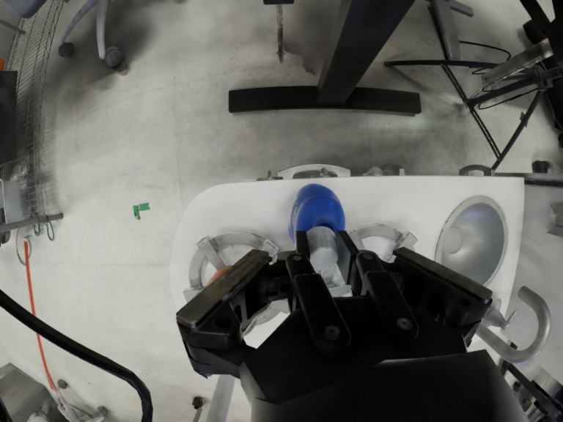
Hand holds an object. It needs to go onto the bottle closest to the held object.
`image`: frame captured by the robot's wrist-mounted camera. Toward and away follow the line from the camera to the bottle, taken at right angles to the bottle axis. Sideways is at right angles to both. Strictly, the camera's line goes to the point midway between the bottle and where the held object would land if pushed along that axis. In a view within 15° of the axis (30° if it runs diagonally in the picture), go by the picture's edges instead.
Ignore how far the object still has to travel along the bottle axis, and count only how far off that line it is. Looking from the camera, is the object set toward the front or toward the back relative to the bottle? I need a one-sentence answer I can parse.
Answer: It is set toward the back.

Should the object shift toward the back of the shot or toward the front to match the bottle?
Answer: Toward the front

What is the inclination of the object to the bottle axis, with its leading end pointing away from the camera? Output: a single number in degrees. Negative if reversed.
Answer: -15
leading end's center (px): (319, 240)
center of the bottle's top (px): (325, 233)
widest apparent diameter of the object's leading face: 34 px
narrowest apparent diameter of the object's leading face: 28 px
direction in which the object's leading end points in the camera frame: [0.01, -0.41, 0.91]
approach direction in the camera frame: [0.03, -0.13, 0.99]

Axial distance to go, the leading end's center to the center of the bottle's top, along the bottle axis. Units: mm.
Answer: Can't tell exactly from this far: about 0 to 11 mm. A closer look would help.
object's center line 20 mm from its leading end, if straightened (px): (323, 248)
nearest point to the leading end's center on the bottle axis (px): (326, 234)
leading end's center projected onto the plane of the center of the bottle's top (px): (318, 239)
